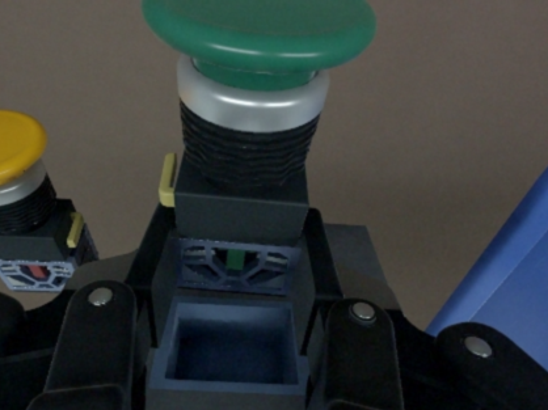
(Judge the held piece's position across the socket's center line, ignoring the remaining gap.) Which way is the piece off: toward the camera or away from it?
Away from the camera, 17.7 mm.

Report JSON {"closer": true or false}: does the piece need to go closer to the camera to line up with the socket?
{"closer": true}

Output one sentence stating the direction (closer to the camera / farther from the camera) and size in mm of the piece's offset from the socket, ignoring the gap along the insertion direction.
The piece is 17.7 mm farther from the camera.

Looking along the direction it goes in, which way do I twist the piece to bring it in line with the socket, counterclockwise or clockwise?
Twist it 2° counterclockwise.

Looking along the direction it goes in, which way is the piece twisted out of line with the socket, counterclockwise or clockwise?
It's twisted 2° clockwise out of line.

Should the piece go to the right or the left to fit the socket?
It should go to the right.

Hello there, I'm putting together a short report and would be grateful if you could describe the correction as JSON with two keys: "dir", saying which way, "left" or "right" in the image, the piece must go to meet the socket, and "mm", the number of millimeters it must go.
{"dir": "right", "mm": 2.3}

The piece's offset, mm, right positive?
-2.3 mm

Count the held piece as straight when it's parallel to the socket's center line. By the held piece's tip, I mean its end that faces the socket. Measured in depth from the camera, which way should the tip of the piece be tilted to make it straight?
Toward the camera

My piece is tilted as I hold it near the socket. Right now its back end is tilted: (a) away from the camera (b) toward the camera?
b
